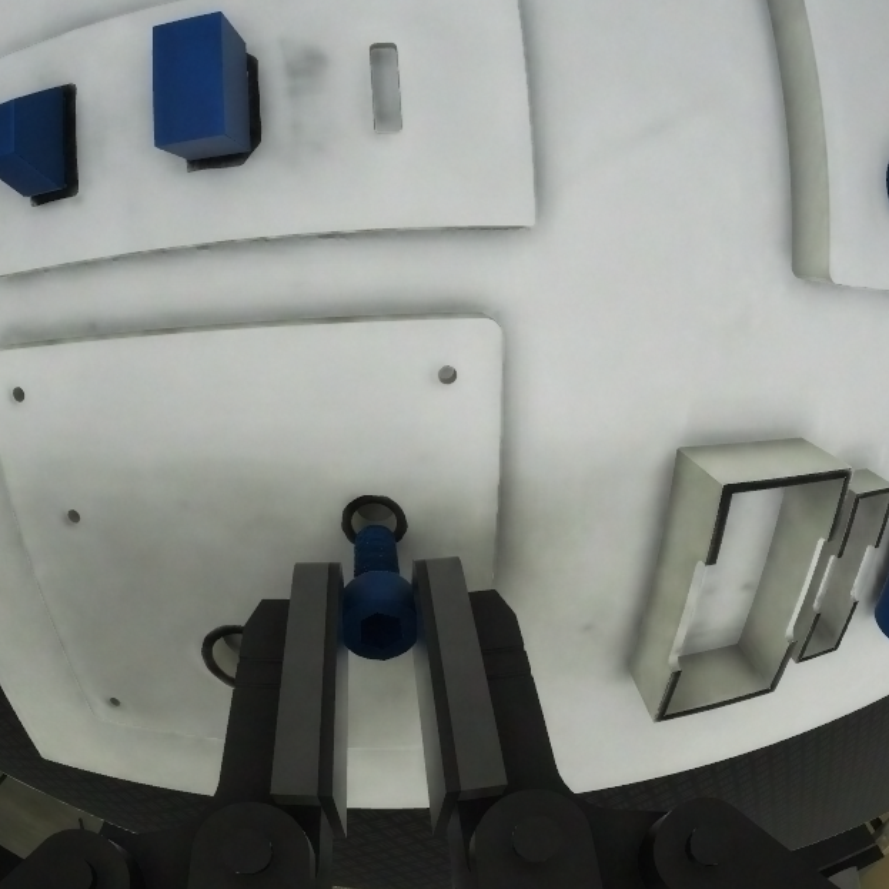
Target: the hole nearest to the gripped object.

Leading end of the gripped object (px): [374, 541]
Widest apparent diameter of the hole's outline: 46 px
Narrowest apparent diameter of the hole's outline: 40 px
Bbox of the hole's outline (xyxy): [351, 503, 396, 542]
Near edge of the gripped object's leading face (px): [376, 523]
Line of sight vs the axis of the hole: 28.9°
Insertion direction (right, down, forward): [0.06, -0.28, 0.96]
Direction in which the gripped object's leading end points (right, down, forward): [-0.01, -0.26, 0.97]
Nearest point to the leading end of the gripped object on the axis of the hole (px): [373, 528]
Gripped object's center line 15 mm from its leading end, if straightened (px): [371, 585]
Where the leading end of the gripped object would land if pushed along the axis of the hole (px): [375, 535]
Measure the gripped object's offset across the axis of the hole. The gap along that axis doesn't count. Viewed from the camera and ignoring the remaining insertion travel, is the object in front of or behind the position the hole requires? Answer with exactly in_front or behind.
behind
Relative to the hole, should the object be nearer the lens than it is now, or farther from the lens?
Nearer
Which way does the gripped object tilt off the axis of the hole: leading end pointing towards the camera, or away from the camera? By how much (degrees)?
1.3° away
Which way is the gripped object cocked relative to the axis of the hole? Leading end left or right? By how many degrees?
3.6° left
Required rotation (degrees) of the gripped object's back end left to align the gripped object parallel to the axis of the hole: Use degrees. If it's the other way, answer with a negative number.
3.6
